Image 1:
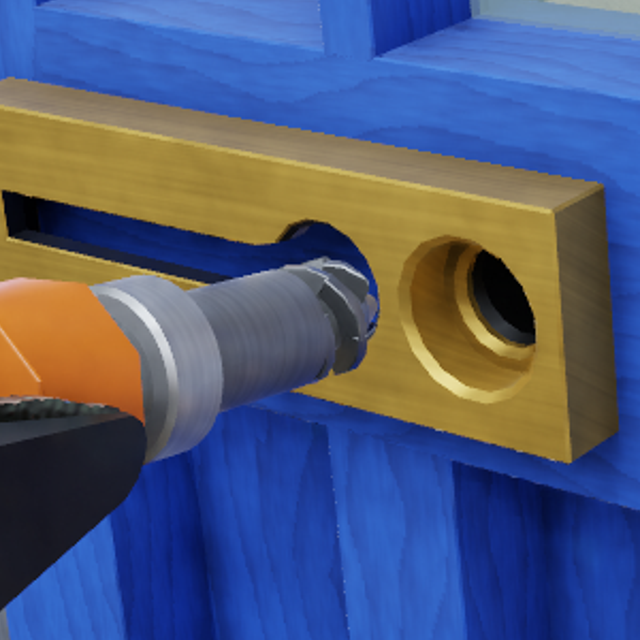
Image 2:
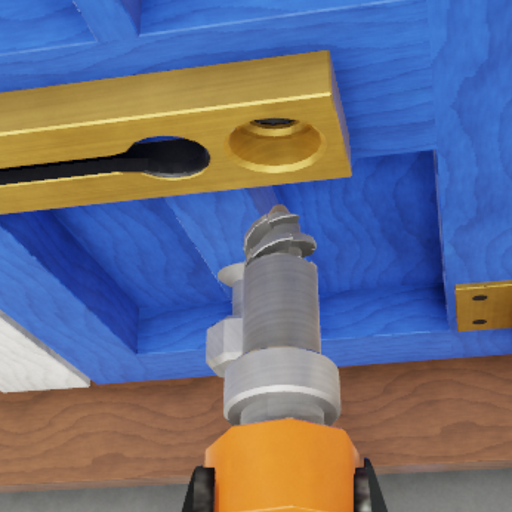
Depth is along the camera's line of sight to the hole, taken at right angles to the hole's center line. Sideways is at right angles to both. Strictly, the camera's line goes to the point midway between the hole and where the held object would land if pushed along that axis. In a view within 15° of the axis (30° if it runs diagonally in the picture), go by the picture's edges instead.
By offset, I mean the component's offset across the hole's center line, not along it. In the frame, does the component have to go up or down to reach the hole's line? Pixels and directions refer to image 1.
It has to go down in the frame.

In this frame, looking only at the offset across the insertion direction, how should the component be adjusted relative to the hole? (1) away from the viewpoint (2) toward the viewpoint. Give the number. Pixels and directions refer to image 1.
1

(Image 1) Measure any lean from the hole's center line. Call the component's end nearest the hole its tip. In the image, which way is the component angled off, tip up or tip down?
Tip down

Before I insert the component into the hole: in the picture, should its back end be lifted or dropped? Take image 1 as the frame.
Dropped

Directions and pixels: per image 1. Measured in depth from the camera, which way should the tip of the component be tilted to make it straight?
Toward the camera

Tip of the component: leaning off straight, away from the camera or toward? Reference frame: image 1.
Away
